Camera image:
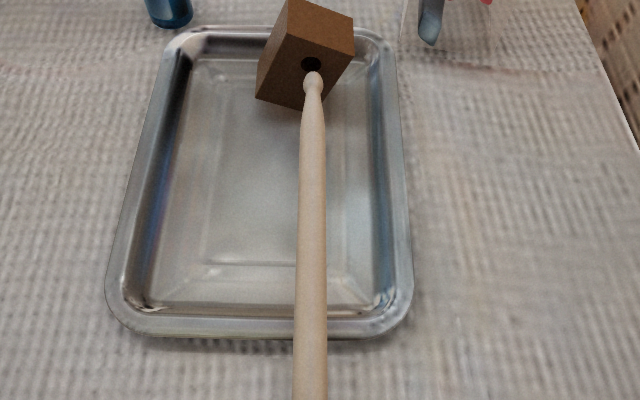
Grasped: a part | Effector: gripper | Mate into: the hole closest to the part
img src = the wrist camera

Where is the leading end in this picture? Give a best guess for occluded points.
[313, 74]
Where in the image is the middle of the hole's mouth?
[310, 64]
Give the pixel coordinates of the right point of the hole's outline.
[321, 64]
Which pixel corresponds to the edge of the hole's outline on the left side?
[300, 64]
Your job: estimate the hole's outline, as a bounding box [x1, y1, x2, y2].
[300, 56, 321, 72]
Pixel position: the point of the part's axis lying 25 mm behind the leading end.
[313, 99]
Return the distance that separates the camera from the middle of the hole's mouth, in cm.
33.0 cm
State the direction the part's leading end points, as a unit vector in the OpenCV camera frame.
[0.00, -0.83, 0.56]
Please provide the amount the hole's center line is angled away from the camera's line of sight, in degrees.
45
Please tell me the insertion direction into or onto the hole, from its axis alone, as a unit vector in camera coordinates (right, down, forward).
[0.00, -0.88, 0.47]
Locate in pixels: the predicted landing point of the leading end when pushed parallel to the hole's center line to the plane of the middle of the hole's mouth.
[313, 65]
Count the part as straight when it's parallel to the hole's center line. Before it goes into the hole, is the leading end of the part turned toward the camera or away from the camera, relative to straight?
away
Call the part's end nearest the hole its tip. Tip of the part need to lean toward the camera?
Yes
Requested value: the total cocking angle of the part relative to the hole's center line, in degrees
6
